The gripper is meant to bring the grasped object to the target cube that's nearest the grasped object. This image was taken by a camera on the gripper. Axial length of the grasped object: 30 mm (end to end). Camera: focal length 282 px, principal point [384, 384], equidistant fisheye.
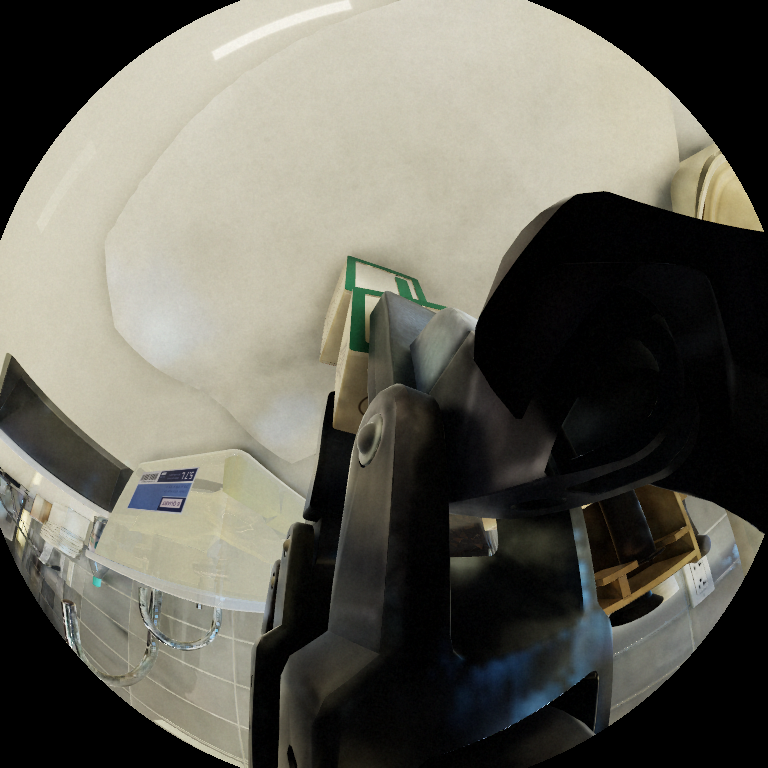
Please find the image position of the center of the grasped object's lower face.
[390, 337]

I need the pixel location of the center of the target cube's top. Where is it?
[373, 340]

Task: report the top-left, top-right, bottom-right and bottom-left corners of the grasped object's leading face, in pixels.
[353, 286], [450, 307], [418, 377], [336, 365]

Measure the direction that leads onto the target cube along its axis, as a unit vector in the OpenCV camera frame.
[-0.09, -0.72, 0.69]

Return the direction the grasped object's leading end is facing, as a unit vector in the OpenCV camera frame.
[-0.06, -0.70, 0.72]

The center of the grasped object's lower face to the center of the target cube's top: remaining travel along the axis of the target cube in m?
0.0028 m

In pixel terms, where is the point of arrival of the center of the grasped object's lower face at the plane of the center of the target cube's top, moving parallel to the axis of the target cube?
[389, 332]

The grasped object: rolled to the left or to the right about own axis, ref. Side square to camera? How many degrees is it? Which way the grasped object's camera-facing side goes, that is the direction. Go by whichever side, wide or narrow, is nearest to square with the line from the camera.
Right, 22°

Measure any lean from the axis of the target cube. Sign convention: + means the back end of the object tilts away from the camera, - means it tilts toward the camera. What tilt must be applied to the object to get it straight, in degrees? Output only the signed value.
+2

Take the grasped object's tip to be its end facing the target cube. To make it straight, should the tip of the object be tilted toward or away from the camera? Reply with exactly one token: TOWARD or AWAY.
TOWARD

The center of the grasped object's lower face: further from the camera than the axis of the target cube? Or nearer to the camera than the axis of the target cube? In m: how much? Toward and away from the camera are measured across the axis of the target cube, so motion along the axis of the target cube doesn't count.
Nearer, 0.0026 m

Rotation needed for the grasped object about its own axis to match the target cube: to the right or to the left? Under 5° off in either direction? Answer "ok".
Right

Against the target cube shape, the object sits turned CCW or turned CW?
CCW
